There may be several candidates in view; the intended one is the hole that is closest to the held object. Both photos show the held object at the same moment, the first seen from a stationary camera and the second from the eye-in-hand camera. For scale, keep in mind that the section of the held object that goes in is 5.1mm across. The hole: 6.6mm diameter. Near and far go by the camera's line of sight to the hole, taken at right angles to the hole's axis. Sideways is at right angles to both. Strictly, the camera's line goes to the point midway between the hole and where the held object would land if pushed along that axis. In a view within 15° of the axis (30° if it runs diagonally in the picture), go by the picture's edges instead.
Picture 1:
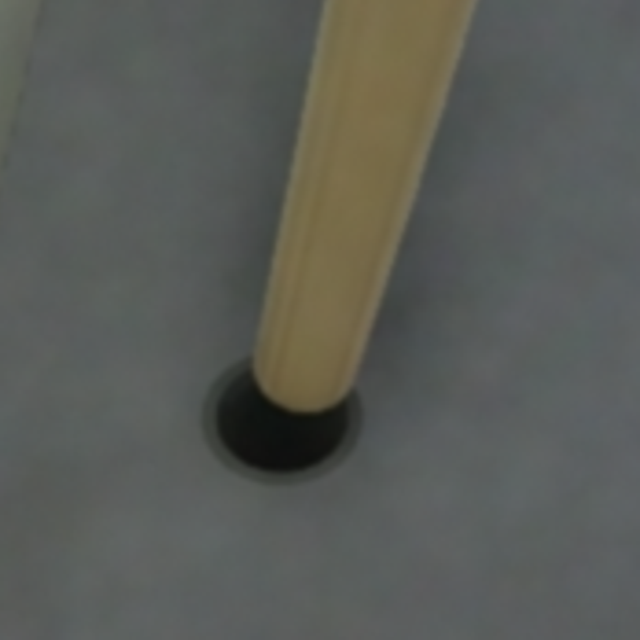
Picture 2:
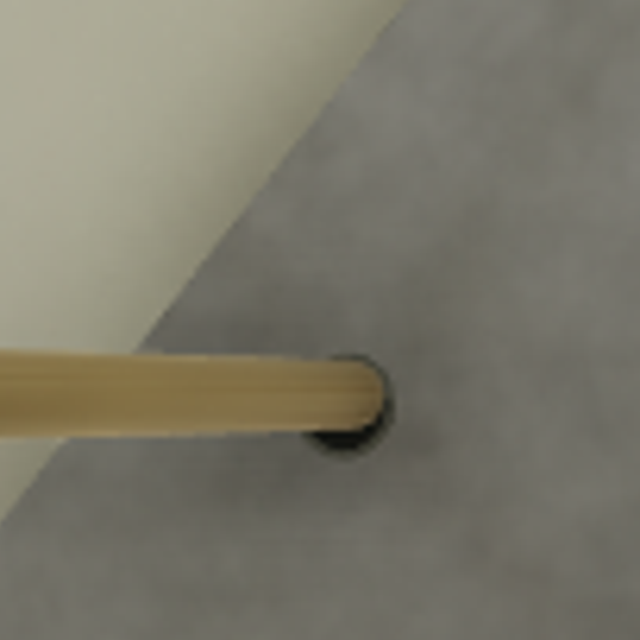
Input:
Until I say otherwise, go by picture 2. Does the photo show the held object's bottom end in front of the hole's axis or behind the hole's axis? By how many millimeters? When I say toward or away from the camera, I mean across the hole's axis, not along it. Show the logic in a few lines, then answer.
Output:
Picture 2: leading end at (354,394), hole at (345,406)
Picture 1: leading end at (302,371), hole at (282,416)
Let g be the gap along the axis, d the offset away from picture 2's camera, and s the offset downward in picture 2
s ≈ -1.1 mm
In picture 2 it looks -0.3 mm out along the axis: 0.39 g + 0.92 d = -0.3
In picture 1 it looks 2.2 mm out along the axis: 0.54 g - 0.1 d - 0.84 s = 2.2
Solving: g = 2.1 mm, d = -1.2 mm
Answer: 1.2 mm in front
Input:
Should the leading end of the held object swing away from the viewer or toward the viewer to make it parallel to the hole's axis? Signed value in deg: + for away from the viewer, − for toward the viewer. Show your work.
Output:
Leading end at (354,394)
50 mm back along its center line: (94,394)
If it were straight, that would be at (88,250)
The difference has a component of 65.3 px toward the viewer
At about 14.09 px/mm, that's 65.3 / 14.09 = 4.6 mm
Its tail end leans asin(4.6 / 50) = 5° that way, so its leading end points away from the viewer
Answer: -5
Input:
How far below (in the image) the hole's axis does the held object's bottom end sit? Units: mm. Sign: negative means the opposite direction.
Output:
-1.1
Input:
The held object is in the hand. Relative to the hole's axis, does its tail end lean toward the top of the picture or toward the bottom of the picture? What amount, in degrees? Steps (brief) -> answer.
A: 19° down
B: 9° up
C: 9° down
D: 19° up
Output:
Leading end at (354,394)
50 mm back along its center line: (94,394)
If it were straight, that would be at (88,250)
The difference has a component of 123.7 px toward the bottom of the picture
At about 15.95 px/mm, that's 123.7 / 15.95 = 7.8 mm
Its tail end leans asin(7.8 / 50) = 9° that way, so its leading end points toward the top of the picture
Answer: C
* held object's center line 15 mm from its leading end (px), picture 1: (343,219)
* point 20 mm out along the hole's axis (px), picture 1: (278,157)
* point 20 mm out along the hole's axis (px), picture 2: (248,355)
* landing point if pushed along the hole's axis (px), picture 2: (364,399)
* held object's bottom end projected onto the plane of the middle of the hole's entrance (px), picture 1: (302,395)
